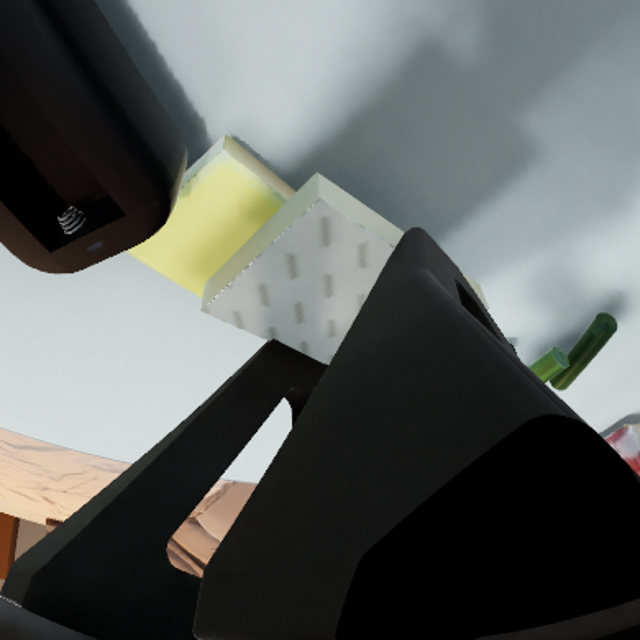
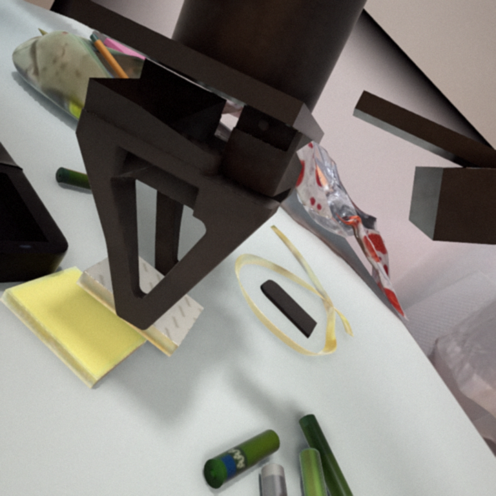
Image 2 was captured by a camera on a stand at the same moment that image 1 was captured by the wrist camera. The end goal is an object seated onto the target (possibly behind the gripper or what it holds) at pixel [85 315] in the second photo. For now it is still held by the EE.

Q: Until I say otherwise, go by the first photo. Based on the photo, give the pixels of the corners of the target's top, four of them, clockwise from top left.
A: (121, 250), (225, 149), (377, 271), (270, 337)

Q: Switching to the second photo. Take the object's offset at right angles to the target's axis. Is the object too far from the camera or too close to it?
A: Too far from the camera, by 14.1 mm.

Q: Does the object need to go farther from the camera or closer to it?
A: Closer to the camera, by 14.1 mm.

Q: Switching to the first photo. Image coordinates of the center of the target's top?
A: (250, 262)

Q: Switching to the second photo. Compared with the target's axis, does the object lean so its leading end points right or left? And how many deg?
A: 0.9° right

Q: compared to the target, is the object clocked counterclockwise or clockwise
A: counterclockwise

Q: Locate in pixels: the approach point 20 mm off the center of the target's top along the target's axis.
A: (108, 283)

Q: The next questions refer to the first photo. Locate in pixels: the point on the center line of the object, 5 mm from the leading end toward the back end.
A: (352, 304)

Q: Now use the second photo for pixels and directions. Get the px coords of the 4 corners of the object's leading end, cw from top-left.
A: (75, 283), (119, 256), (195, 317), (169, 357)

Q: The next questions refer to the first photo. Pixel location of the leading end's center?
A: (349, 286)

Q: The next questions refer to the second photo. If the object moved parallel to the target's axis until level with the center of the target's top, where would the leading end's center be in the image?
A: (129, 318)

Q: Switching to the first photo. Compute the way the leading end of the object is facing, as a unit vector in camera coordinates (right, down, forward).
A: [-0.10, -0.62, 0.77]

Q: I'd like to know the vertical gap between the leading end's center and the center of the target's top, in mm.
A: 11.7

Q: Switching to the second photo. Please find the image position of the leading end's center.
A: (142, 302)

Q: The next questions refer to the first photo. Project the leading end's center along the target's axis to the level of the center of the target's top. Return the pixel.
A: (342, 248)

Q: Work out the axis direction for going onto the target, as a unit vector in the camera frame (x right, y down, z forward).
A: [-0.12, -0.62, 0.77]
